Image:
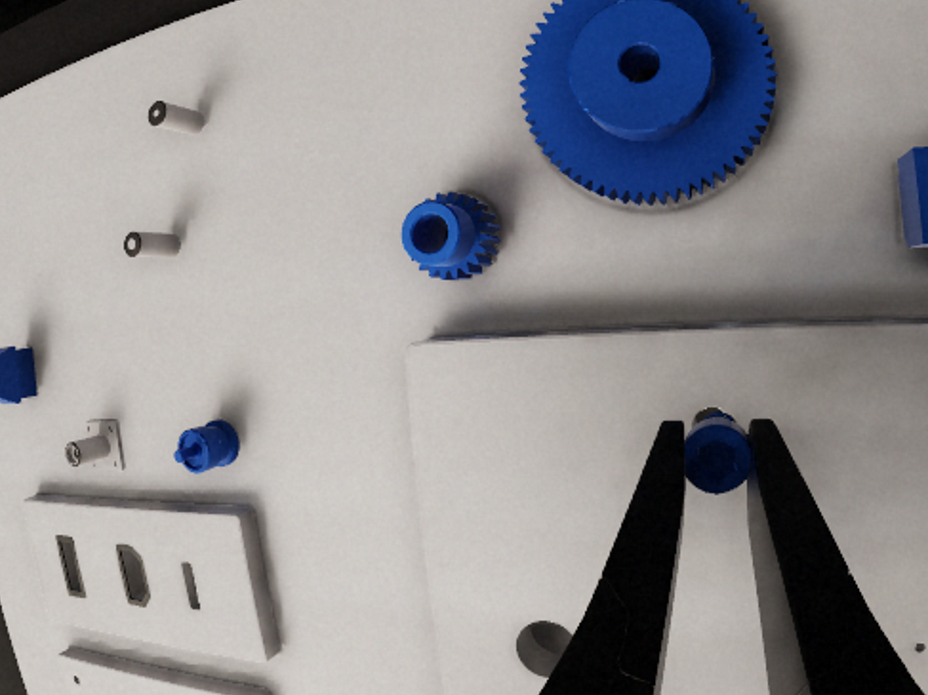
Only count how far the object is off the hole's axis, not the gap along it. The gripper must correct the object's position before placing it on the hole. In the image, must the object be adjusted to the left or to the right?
To the left
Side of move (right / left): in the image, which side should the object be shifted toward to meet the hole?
Left
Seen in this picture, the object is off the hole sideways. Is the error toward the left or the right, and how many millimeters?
Toward the right, 2.0 mm
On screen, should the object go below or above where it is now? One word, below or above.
below
